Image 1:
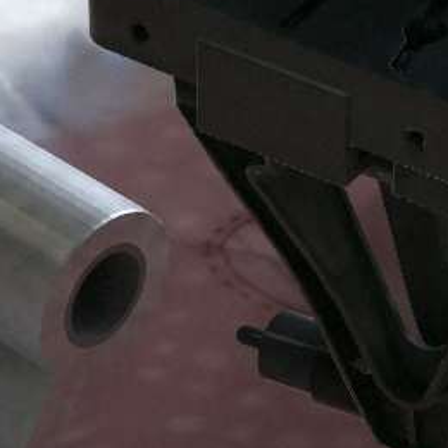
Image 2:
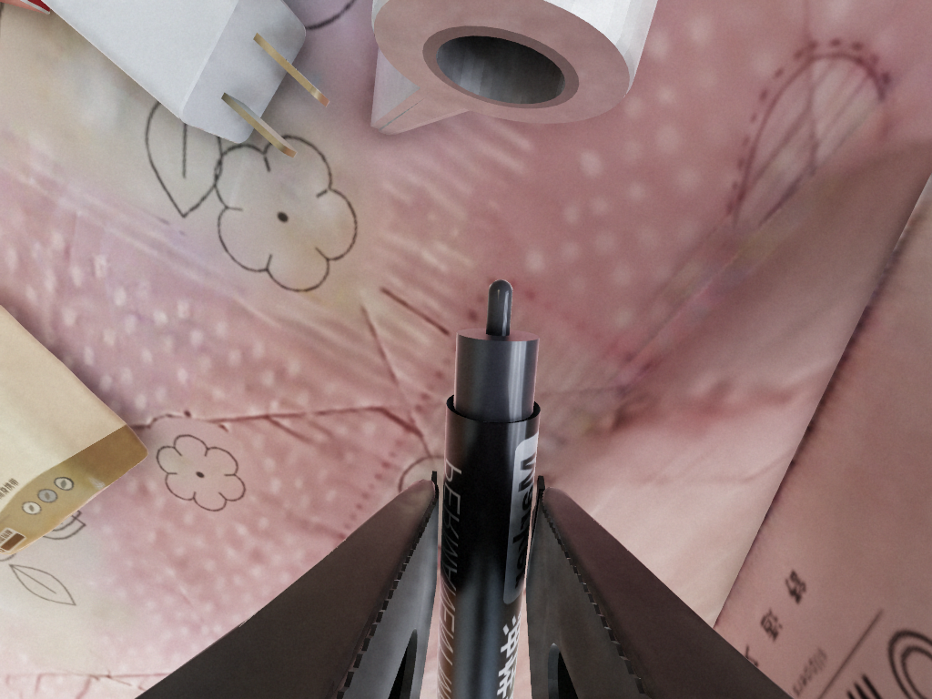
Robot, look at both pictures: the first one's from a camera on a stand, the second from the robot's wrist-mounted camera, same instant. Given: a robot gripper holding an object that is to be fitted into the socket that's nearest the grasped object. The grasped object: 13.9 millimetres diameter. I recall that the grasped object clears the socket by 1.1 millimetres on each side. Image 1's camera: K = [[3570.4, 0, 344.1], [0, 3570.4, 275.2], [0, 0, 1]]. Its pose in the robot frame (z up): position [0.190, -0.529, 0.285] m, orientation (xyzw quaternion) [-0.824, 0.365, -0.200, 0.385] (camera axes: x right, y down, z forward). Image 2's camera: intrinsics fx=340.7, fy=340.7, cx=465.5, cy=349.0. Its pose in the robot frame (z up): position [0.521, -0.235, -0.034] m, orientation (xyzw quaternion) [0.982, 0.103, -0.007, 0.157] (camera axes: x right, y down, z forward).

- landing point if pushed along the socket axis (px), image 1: (129, 267)
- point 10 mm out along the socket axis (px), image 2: (482, 164)

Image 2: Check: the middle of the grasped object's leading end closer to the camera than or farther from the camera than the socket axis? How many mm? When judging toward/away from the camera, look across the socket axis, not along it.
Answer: 2.5 mm closer

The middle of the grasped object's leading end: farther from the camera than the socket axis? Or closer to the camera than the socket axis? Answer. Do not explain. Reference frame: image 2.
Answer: closer
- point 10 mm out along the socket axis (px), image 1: (150, 322)
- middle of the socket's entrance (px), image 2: (500, 75)
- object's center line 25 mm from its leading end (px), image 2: (490, 446)

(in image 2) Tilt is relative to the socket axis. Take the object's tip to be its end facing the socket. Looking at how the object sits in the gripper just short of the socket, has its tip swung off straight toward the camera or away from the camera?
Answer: Its tip has swung 6.4° away from the camera.

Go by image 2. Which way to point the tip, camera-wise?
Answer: Toward the camera.
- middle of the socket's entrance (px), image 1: (105, 295)
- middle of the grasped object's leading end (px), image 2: (501, 279)
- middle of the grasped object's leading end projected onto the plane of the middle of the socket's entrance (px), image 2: (548, 75)
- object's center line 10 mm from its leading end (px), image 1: (289, 349)
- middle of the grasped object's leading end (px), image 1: (237, 332)

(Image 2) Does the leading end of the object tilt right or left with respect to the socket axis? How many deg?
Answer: 9.3° left

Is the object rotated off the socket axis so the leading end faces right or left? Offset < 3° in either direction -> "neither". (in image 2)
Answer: left

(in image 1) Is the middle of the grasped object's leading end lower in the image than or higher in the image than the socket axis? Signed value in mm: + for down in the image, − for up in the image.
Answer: -5.9
